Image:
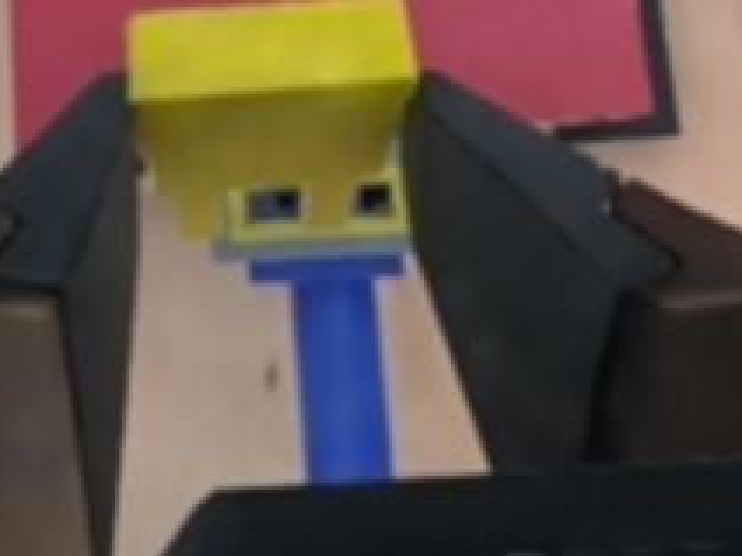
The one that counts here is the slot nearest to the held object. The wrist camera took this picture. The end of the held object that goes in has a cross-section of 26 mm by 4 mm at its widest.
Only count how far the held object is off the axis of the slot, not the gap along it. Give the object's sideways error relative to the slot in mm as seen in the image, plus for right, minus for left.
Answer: -5.6 mm
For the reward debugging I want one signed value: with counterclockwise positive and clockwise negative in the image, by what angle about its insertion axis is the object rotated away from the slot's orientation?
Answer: 3°
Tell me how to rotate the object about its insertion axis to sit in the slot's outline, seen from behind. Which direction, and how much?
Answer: Clockwise, 3 degrees
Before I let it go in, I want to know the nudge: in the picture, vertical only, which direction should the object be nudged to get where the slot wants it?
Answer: Up
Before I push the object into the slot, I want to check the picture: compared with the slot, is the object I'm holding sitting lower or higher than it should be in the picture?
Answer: lower
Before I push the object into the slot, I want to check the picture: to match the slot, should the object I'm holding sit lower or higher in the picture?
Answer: higher
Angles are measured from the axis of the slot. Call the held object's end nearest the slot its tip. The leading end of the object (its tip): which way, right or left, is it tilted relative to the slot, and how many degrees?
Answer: Left, 10°
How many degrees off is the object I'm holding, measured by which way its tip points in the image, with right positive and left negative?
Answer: -10°
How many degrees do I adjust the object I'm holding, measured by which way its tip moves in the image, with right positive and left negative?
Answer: 10°
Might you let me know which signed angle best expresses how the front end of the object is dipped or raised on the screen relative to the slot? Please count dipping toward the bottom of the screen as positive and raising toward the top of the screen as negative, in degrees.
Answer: +23°
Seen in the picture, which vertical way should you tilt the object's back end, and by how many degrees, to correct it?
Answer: Down, 23°
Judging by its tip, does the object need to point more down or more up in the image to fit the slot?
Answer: up
